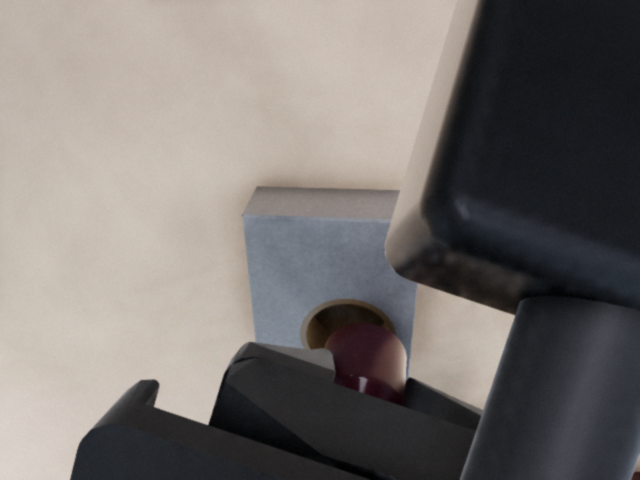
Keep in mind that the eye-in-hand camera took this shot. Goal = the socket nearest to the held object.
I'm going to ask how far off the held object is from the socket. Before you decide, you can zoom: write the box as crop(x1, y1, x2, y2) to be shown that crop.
crop(260, 260, 460, 460)
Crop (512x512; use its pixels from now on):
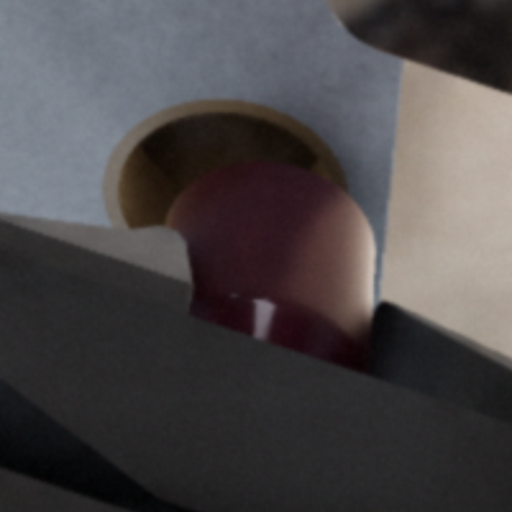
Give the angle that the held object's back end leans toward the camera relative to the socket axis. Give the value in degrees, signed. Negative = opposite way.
+2
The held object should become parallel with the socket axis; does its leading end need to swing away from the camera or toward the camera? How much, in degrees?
Toward, 2°
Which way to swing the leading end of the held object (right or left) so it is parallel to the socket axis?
Left
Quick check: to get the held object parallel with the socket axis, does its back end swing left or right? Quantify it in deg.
Right, 4°
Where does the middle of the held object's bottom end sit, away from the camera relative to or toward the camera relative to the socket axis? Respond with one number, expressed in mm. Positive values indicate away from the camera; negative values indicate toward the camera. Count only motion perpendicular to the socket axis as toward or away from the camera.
+2.7
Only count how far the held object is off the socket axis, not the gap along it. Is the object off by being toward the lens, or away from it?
Away from the lens, 2.7 mm.
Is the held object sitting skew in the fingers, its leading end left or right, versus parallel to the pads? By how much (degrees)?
0°
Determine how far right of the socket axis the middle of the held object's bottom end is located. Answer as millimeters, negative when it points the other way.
+6.8
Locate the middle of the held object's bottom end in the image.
(268, 244)
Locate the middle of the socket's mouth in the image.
(224, 198)
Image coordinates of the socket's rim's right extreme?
(333, 206)
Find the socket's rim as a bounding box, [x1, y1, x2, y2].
[117, 112, 332, 278]
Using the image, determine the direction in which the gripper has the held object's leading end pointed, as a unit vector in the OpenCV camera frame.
[0.16, -0.47, 0.87]
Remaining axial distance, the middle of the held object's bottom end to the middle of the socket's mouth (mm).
6.1 mm
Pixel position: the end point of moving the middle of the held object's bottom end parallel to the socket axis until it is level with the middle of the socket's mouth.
(269, 216)
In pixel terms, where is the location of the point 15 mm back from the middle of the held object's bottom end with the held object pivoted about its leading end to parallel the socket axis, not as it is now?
(266, 321)
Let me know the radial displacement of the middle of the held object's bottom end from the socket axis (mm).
7.3 mm
